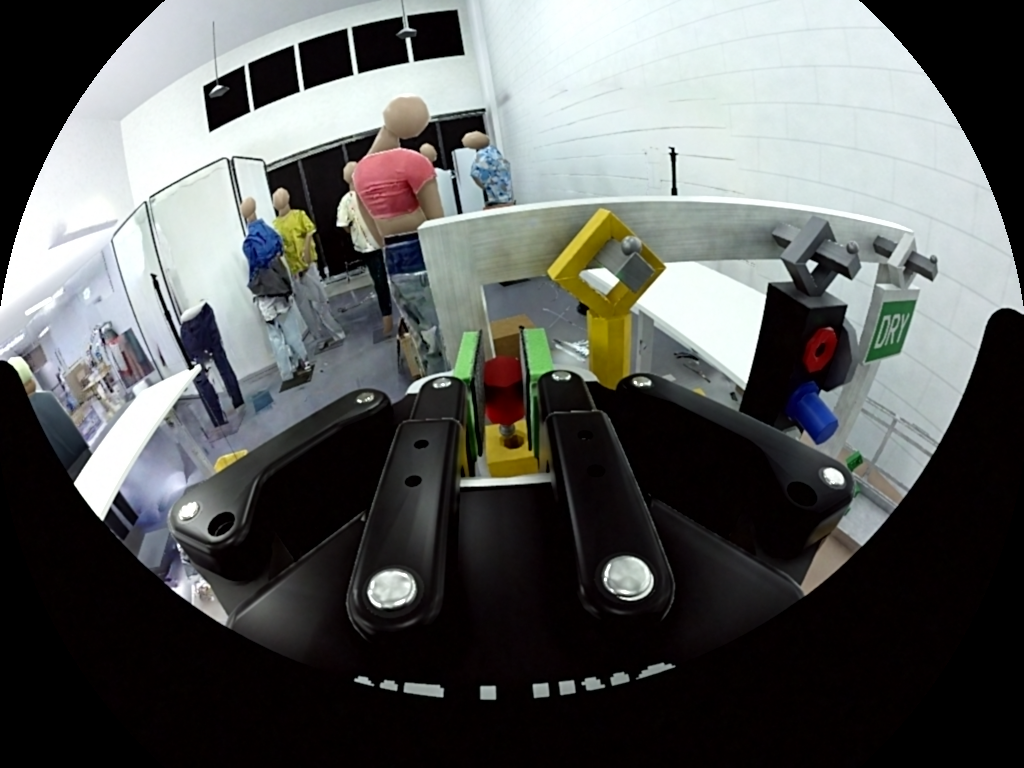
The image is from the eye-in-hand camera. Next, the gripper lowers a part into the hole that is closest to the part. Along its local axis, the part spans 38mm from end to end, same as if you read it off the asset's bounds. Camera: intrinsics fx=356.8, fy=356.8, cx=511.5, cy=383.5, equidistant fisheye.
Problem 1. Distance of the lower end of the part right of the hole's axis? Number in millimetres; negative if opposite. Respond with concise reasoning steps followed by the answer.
Lower end at [507, 435], hole at [513, 439]
Gap along the axis ≈ 2.8 mm
Pushed straight in, it lands at [508, 440]
Its miss has a component of 4.6 px left
Scale that way ≈ 2.32 px/mm
Offset = 4.6 / 2.32 = 2.0 mm
So: -2.0
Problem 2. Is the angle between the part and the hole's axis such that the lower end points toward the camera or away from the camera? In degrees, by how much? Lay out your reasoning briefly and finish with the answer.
If it were straight, the part would be seen about 48° from end-on
It's seen about 37° from end-on
Its upper end leans 48 - 37 = 11° toward the camera, so its lower end points away from the camera
So: 11° away
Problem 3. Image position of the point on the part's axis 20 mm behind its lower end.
[505, 404]
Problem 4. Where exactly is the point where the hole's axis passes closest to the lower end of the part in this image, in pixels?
[512, 434]
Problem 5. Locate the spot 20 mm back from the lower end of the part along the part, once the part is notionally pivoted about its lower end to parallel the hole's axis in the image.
[500, 398]
